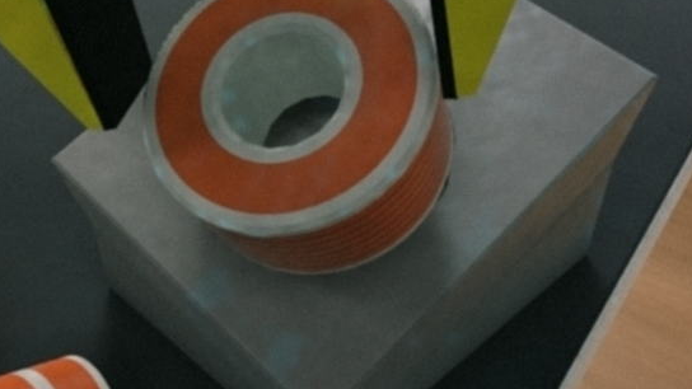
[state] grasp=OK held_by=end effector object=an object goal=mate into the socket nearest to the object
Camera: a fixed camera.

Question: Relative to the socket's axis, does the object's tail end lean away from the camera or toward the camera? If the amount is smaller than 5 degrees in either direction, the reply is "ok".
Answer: Toward

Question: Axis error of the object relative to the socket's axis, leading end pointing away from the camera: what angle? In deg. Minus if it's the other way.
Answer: 6

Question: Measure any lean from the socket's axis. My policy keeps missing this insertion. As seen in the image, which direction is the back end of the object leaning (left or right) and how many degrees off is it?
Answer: Left, 12 degrees

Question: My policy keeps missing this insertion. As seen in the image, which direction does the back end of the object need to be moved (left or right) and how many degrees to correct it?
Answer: Right, 12 degrees

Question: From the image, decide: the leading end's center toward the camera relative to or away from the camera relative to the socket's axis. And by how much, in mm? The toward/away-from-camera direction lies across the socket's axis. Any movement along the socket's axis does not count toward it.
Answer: Toward, 7.1 mm

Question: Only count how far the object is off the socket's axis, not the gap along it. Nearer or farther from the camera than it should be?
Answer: nearer

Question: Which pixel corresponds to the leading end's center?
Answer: (317, 148)

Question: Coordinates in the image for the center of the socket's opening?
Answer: (319, 139)

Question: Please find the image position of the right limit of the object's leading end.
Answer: (451, 124)

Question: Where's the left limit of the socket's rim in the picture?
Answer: (190, 151)

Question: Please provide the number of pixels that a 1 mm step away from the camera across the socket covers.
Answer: 4.7

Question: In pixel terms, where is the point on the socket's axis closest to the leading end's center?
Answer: (317, 112)

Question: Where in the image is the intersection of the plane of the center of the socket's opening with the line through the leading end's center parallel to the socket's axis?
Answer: (320, 173)
